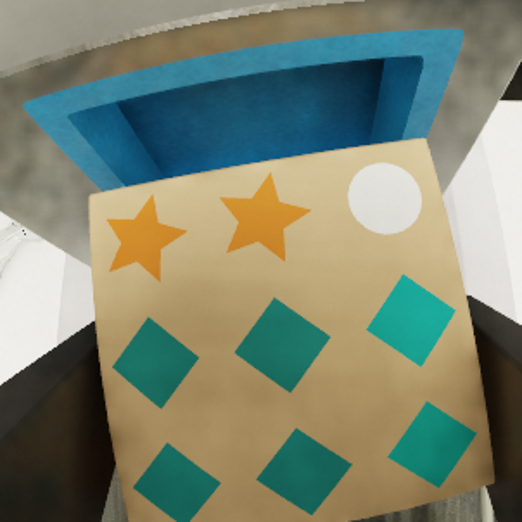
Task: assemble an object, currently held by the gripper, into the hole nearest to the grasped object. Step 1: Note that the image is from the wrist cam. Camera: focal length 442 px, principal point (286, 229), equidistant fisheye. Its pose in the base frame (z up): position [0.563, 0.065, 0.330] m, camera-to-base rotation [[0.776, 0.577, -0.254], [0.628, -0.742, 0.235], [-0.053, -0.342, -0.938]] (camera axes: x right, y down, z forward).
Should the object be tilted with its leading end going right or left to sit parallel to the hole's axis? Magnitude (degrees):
1 degree right
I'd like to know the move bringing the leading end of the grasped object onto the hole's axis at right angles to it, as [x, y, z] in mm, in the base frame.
[0.2, 0.2, 7.3]
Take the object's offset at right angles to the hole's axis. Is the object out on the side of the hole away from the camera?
Yes
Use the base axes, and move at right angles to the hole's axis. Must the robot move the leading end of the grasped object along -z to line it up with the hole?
No
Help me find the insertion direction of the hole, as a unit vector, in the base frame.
[-0.73, 0.68, 0.00]
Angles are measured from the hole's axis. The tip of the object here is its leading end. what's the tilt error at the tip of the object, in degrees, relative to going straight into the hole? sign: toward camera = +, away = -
+5°
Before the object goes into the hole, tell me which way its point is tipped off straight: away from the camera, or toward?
Toward
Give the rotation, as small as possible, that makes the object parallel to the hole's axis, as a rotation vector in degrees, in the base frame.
[-4, -4, -1]
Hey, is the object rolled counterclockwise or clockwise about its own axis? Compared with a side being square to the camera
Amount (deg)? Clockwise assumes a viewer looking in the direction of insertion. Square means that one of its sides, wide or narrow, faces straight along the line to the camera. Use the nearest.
1 degree counterclockwise
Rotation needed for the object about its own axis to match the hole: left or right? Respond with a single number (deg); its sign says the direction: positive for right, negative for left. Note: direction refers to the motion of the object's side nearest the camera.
-1
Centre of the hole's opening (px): (261, 167)
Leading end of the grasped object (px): (267, 211)
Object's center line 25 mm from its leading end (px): (285, 324)
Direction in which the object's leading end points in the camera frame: [-0.16, -0.95, 0.26]
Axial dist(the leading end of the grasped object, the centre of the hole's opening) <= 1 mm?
No
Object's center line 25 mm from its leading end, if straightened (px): (282, 324)
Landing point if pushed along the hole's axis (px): (263, 182)
